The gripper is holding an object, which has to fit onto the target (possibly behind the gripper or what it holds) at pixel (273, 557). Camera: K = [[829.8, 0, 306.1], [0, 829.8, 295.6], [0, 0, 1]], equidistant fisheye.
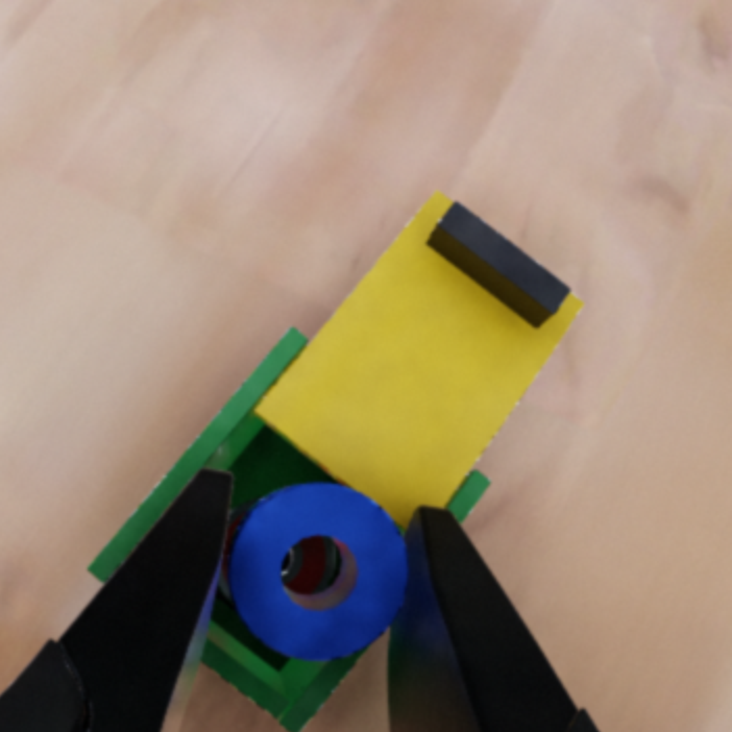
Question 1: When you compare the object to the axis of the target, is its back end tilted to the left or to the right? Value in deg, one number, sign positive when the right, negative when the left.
0
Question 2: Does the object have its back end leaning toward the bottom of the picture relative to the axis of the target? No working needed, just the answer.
yes
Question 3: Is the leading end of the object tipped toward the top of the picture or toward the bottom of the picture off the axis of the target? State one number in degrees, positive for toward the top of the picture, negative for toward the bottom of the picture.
+5
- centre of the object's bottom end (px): [308, 562]
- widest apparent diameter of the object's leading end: 159 px
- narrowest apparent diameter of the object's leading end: 155 px
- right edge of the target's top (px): [336, 557]
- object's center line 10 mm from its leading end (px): [315, 569]
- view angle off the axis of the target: 3°
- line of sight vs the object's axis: 7°
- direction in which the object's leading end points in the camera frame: [-0.09, 0.23, 0.97]
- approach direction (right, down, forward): [-0.08, 0.32, 0.94]
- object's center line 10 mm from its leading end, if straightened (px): [315, 561]
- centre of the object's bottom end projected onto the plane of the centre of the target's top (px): [296, 562]
